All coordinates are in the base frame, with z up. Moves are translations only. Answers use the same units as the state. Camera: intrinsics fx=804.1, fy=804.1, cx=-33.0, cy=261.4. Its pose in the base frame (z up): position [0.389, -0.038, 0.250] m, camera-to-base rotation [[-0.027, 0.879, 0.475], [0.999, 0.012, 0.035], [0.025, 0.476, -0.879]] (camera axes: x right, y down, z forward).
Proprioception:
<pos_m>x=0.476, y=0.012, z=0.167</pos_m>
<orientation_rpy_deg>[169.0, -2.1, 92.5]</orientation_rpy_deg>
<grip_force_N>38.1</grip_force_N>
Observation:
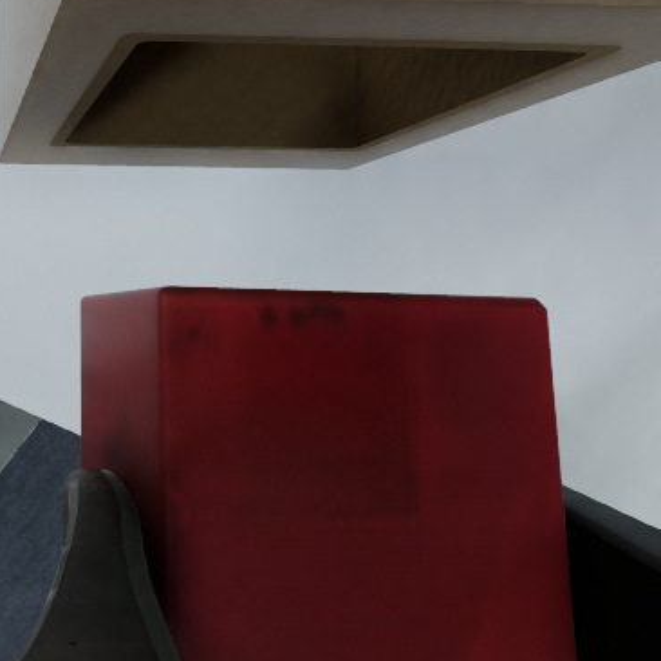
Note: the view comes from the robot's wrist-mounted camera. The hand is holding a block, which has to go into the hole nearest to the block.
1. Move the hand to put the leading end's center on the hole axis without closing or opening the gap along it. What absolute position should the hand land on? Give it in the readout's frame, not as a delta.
x=0.474, y=0.010, z=0.171
